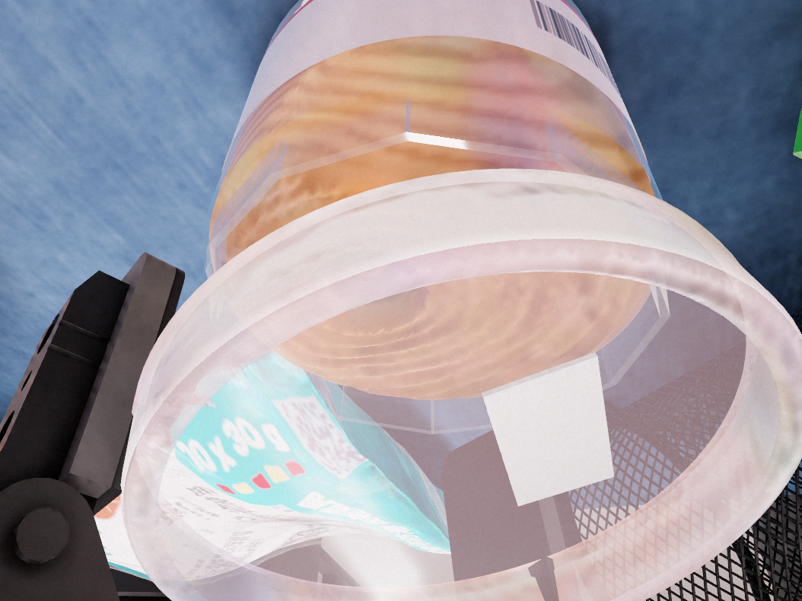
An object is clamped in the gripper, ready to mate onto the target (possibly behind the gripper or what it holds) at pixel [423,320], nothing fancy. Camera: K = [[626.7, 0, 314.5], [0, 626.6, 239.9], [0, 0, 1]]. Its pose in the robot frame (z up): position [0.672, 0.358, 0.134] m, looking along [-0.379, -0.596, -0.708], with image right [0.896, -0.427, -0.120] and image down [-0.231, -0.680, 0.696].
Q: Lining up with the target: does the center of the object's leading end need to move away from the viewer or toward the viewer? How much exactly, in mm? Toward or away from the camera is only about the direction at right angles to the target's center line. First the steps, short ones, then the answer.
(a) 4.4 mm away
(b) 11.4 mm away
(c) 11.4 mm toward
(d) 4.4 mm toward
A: Leading end at (444, 437), target at (423, 320)
Gap along the axis ≈ 24.5 mm
Pushed straight on, it lands at (440, 303)
Its miss has a component of 16.3 px toward the viewer
Scale that way ≈ 3.74 px/mm
Offset = 16.3 / 3.74 = 4.4 mm
So: a

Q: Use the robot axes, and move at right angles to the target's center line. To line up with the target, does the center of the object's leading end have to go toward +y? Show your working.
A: Move to the right ≈ -3.0 mm, along [0.95, -0.30, 0.00]
Move away from the viewer ≈ 4.4 mm, along [-0.30, -0.95, 0.00]
y: -3.0 × -0.3 + 4.4 × -0.95 = -3.3 mm
So: No

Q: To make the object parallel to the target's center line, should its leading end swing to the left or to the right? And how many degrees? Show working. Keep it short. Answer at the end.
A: Leading end at (444, 437)
10 mm back along its center line: (463, 502)
If it were straight, that would be at (446, 508)
The difference has a component of 17.3 px to the right
At about 7.99 px/mm, that's 17.3 / 7.99 = 2.2 mm
Its rear end leans asin(2.2 / 10) = 13° that way, so its leading end points to the left
So: 13° right

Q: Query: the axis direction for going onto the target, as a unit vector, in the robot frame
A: [0.00, 0.00, -1.00]

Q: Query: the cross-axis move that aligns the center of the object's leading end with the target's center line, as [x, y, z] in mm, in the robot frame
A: [-4.2, -3.3, 0.0]

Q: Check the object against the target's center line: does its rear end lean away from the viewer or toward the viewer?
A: Toward

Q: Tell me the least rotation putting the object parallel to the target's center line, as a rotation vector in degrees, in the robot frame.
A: [4, -14, 0]

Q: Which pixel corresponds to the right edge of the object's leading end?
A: (745, 395)

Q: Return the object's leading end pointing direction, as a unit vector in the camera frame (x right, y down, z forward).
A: [-0.08, -0.57, 0.82]

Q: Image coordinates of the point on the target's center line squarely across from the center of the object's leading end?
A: (423, 451)
